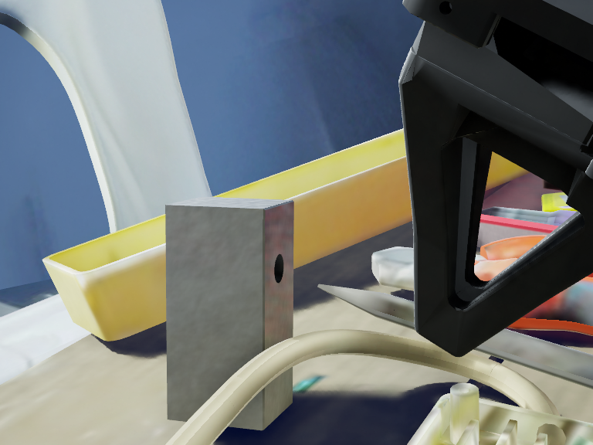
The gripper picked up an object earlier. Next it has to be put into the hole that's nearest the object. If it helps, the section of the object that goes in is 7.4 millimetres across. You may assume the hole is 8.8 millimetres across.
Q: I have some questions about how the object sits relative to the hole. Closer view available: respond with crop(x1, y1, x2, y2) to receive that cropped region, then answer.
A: crop(210, 140, 450, 380)
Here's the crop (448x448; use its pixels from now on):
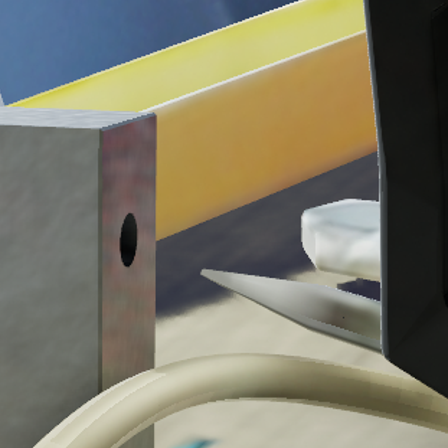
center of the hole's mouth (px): [128, 240]
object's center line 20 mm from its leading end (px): [320, 308]
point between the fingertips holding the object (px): [438, 364]
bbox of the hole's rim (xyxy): [120, 212, 137, 267]
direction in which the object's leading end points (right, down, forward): [-0.87, -0.25, 0.42]
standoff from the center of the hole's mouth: 13.3 mm
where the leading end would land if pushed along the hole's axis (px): [120, 266]
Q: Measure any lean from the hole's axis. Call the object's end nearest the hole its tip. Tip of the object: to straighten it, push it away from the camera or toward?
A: Toward
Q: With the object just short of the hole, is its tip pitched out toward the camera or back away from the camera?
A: Back away from the camera
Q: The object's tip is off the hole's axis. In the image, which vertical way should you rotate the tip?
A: Down
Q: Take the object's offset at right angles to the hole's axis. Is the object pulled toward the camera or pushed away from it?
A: pulled
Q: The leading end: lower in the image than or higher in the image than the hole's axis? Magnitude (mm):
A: lower, 4.2 mm
